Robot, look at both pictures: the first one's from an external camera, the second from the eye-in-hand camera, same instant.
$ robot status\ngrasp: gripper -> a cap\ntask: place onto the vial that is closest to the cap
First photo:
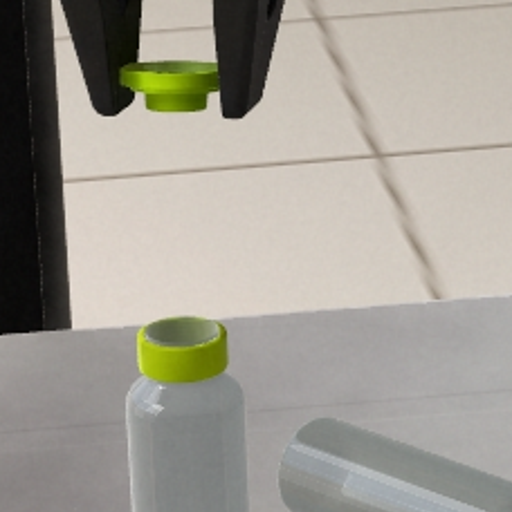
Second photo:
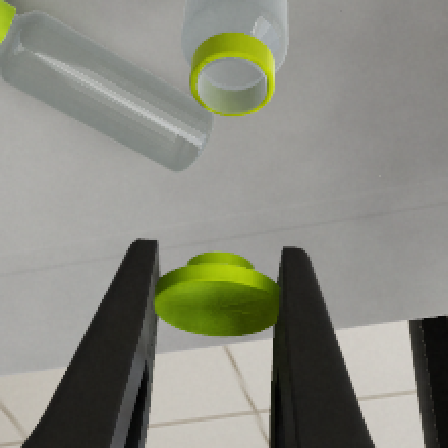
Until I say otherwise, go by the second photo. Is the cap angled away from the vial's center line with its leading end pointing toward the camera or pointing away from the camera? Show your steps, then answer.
If it were straight, the cap would be seen about 51° from end-on
It's seen about 62° from end-on
Its back end leans 62 - 51 = 11° away from the camera, so its leading end points toward the camera
Final answer: toward
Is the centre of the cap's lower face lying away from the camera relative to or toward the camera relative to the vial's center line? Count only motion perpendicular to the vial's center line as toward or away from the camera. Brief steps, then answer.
The second photo: leading end at [220, 267], vial at [231, 86]
The first photo: leading end at [176, 109], vial at [182, 331]
Let g be the gap along the axis, d the offset away from the second photo's camera, and s the offset to the right in the second photo
s ≈ 0.0 mm
In the second photo it looks 25.1 mm out along the axis: 0.64 g + 0.77 d = 25.1
In the first photo it looks 34.3 mm out along the axis: 0.93 g + 0.36 d + 0.09 s = 34.3
Solving: g = 35.8 mm, d = 2.9 mm
Final answer: away
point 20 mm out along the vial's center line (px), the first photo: [176, 212]
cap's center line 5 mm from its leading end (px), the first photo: [176, 76]
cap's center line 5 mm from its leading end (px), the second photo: [218, 300]
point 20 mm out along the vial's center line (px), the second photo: [226, 171]
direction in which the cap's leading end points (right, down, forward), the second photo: [0.04, -0.80, 0.60]
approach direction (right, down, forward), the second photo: [0.03, -0.67, 0.74]
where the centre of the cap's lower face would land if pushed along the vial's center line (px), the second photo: [231, 99]
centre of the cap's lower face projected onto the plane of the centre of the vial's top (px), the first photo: [185, 325]
